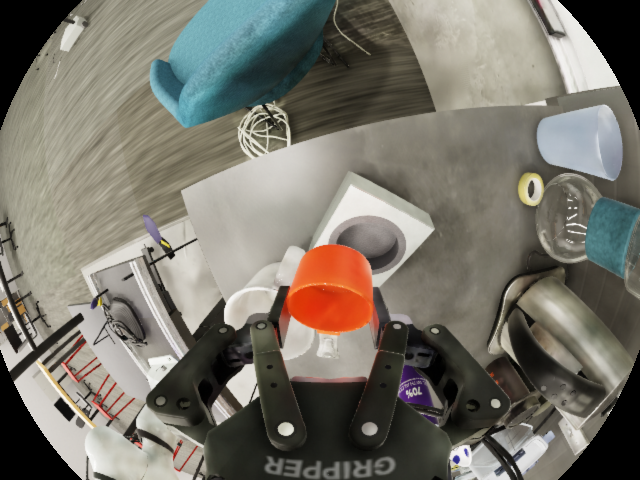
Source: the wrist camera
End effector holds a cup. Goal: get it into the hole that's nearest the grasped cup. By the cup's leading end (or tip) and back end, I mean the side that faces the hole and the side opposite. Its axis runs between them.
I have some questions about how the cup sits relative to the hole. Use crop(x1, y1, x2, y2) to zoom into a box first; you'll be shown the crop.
crop(230, 130, 440, 340)
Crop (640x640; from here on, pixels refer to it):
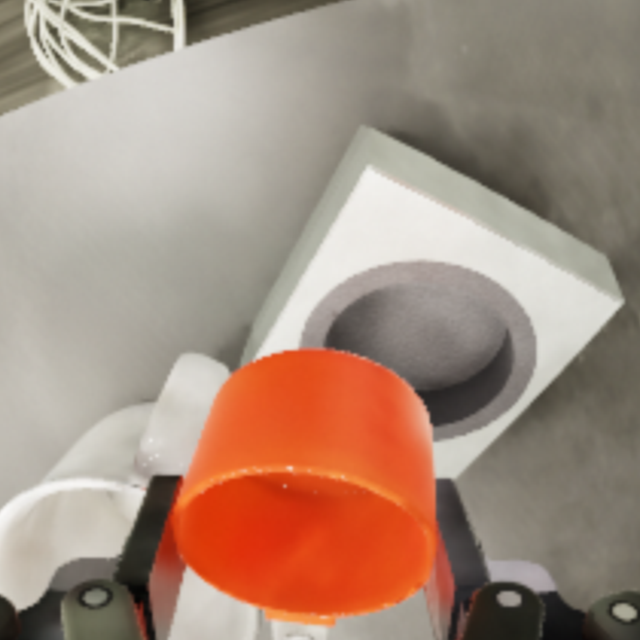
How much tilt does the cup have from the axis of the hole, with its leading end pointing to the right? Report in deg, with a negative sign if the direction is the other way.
+0.1
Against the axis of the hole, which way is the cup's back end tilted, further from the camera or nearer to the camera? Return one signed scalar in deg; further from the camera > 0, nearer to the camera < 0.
-0.2
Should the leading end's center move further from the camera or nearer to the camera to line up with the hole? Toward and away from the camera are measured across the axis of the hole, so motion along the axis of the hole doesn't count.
further
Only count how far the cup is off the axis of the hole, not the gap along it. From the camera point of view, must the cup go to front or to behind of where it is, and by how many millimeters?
To behind, 17 mm
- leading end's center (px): x=321, y=426
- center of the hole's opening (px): x=418, y=361
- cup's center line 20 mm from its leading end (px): x=311, y=494
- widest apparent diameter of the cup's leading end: 214 px
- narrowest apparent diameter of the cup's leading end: 148 px
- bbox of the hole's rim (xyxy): [322, 281, 513, 428]
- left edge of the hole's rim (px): x=322, y=356
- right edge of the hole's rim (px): x=512, y=366
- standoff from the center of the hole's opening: 44 mm
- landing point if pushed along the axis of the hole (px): x=336, y=311
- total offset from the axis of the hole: 29 mm
